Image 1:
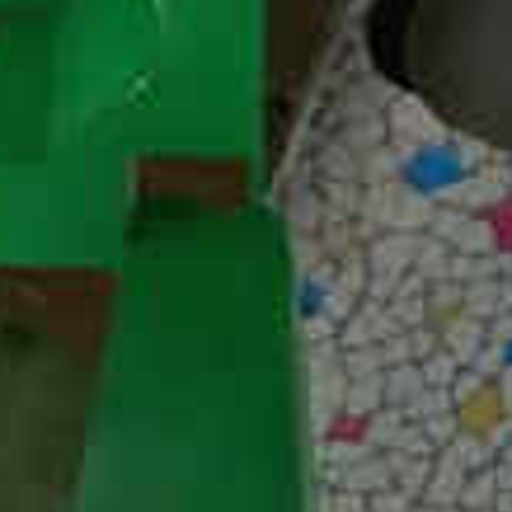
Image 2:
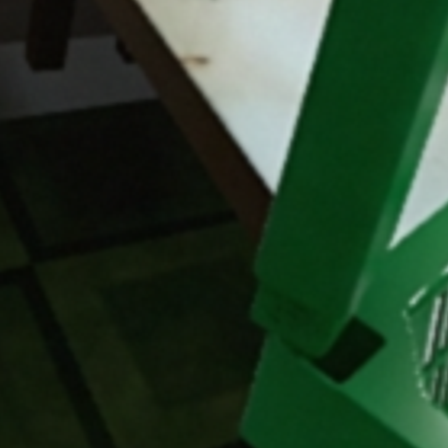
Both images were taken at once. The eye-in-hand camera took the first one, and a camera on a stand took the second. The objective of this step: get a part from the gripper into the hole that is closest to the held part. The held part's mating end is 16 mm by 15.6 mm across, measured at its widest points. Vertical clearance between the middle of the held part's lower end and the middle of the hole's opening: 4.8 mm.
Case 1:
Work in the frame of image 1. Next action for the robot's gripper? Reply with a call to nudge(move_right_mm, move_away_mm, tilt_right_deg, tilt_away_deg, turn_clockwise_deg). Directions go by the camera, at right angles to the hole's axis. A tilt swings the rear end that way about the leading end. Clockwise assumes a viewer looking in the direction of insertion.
nudge(-4.5, -5.0, 0, 0, 11)
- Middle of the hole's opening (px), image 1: [188, 218]
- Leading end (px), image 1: [220, 270]
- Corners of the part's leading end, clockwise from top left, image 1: [147, 221], [272, 202], [291, 318], [170, 337]
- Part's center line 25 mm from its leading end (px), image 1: [217, 347]
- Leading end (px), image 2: [302, 314]
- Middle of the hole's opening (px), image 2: [331, 338]
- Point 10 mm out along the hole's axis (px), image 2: [344, 298]
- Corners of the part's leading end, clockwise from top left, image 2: [286, 272], [356, 310], [320, 360], [246, 318]
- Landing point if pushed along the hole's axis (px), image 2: [296, 333]
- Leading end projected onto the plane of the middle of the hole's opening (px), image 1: [220, 257]
